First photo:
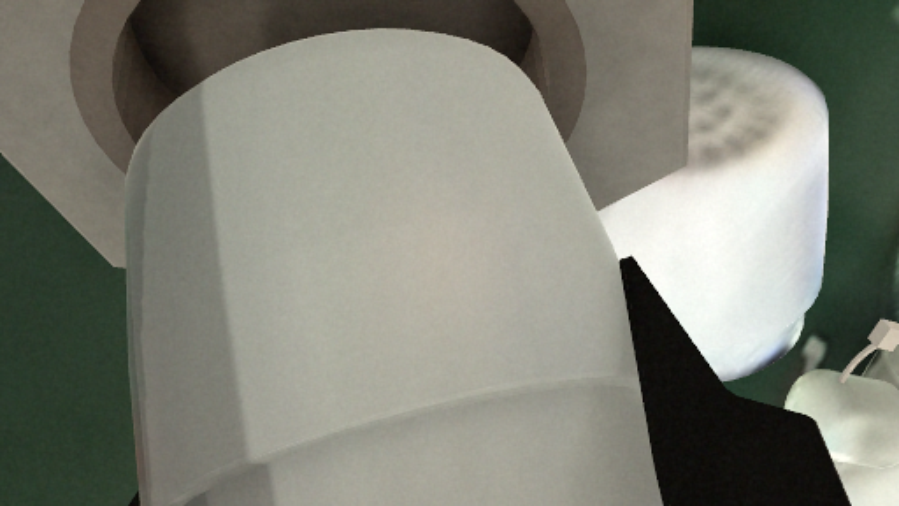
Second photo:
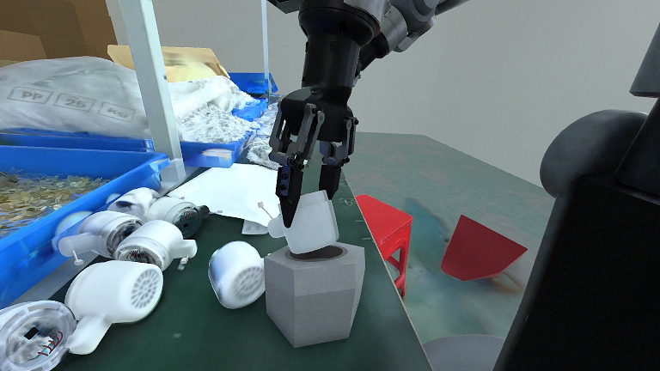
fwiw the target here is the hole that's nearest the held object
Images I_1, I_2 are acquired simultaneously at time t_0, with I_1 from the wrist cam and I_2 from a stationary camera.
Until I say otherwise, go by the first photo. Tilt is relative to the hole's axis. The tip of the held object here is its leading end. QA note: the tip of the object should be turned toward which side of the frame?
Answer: Right
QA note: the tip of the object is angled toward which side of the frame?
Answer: Left
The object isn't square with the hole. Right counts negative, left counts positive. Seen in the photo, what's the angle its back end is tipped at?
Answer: -12°
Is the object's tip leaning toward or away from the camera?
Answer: It's leaning toward the camera.
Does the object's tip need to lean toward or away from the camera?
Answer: It needs to lean away from the camera.
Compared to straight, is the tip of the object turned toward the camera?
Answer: Yes
